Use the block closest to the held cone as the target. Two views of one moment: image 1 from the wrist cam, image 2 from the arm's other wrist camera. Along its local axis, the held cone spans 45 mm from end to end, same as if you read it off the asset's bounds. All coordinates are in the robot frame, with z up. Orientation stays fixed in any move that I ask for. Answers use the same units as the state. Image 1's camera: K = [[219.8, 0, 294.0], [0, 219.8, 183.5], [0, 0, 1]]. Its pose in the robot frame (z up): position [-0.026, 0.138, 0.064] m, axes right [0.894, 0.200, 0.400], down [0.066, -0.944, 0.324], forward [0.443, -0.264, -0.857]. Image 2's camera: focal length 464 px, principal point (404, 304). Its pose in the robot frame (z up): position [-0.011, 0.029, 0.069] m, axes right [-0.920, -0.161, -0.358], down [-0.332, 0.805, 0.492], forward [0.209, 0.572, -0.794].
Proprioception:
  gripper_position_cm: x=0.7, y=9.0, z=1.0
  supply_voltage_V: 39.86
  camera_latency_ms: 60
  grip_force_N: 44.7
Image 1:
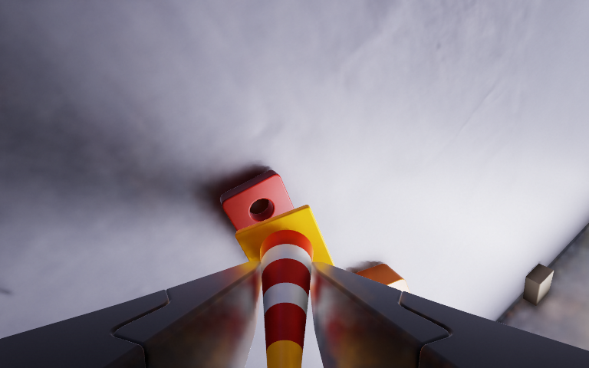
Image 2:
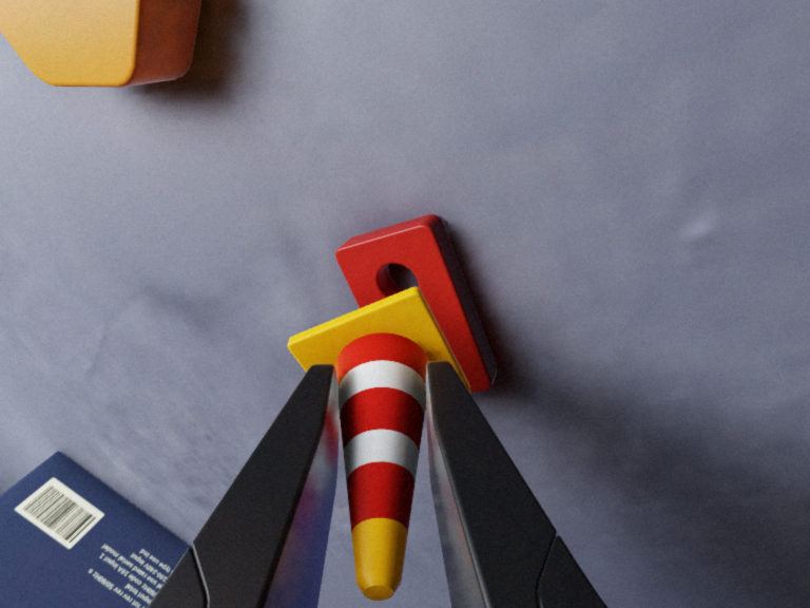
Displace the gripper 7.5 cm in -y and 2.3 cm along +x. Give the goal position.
x=3.0, y=1.5, z=1.0
